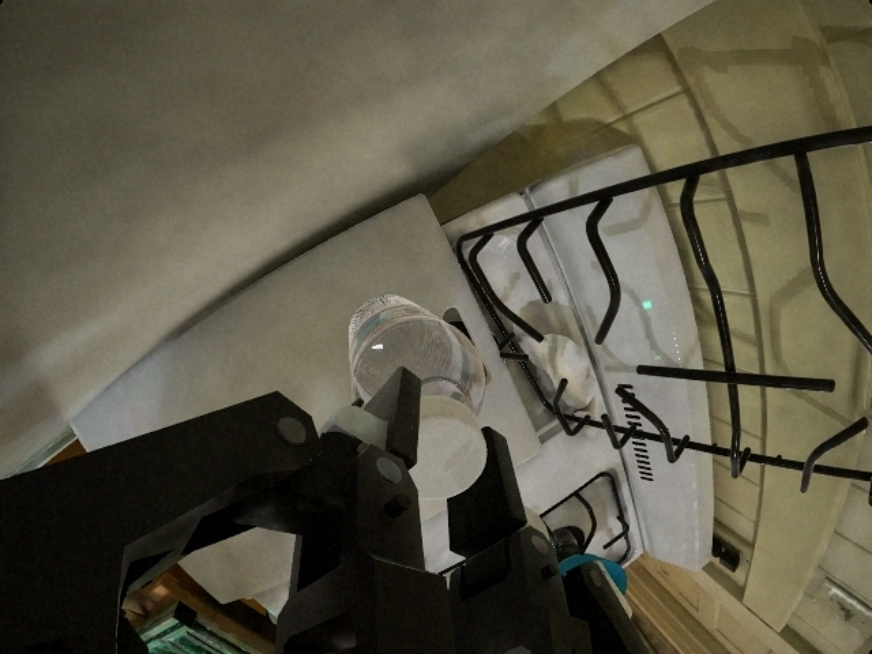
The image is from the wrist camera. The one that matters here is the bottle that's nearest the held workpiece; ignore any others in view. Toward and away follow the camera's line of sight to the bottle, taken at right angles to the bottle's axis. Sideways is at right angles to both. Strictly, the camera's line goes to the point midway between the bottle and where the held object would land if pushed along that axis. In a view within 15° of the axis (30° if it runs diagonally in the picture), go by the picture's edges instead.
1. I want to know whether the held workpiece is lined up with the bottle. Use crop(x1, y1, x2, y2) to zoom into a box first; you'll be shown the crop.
crop(290, 330, 490, 530)
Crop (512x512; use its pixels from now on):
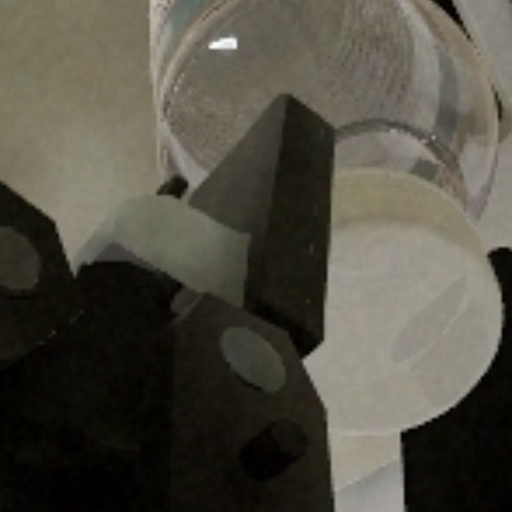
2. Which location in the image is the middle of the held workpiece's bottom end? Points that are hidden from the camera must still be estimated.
(361, 280)
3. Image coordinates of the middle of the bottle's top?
(374, 213)
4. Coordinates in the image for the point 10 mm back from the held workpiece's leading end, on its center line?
(372, 324)
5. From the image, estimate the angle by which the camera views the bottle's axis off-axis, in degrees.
25.9°
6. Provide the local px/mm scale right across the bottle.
6.8
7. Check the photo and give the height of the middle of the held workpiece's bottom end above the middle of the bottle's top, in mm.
31 mm
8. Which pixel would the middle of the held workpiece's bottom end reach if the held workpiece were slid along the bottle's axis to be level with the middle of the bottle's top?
(314, 188)
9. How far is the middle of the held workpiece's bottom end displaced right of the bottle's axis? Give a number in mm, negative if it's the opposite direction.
-6
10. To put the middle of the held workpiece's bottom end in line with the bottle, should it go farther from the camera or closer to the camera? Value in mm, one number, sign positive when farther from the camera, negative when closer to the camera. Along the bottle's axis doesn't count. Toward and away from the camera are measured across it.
8
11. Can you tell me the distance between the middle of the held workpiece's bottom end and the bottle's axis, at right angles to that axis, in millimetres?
10 mm
